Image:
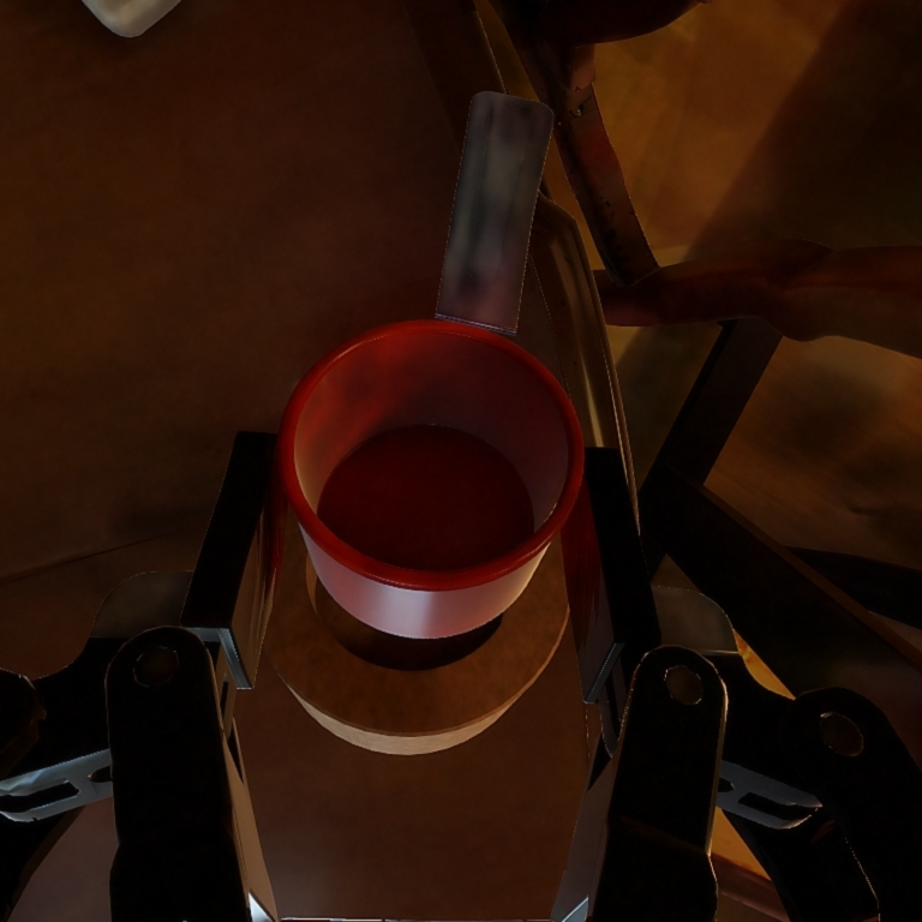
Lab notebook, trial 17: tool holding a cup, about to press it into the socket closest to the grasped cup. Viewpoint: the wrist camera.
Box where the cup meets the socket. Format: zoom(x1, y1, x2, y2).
zoom(210, 330, 610, 730)
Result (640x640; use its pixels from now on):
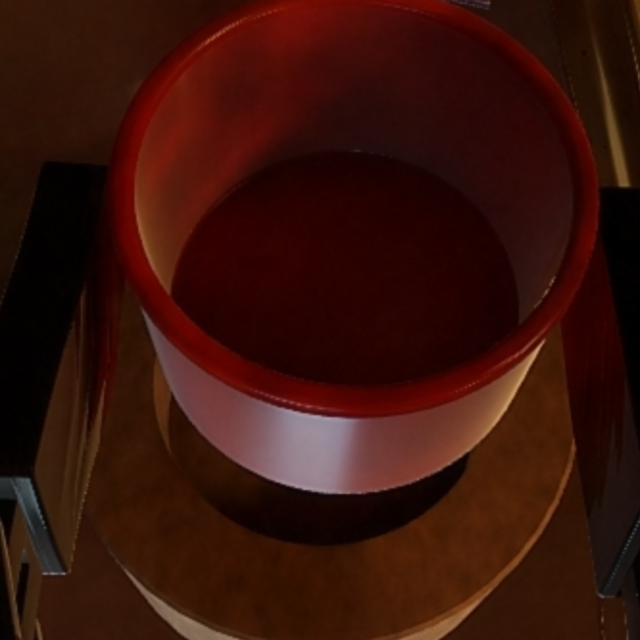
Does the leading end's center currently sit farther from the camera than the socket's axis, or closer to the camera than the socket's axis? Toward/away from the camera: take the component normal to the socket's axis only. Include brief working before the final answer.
Leading end at (345, 308), socket at (325, 372)
Gap along the axis ≈ 23.4 mm
Pushed straight in, it lands at (339, 367)
Its miss has a component of 5.8 px farther from the camera
Scale that way ≈ 6.32 px/mm
Offset = 5.8 / 6.32 = 0.9 mm
So: farther
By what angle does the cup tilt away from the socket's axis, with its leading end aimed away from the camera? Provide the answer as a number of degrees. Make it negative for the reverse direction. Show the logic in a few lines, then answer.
If it were straight, the cup would be seen about 23° from end-on
It's seen about 24° from end-on
Its rear end leans 24 - 23 = 1° farther from the camera, so its leading end points closer to the camera
So: -1
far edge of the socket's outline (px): (339, 222)
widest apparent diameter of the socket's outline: 338 px
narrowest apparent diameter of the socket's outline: 321 px
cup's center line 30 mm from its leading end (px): (355, 198)
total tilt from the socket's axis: 1°
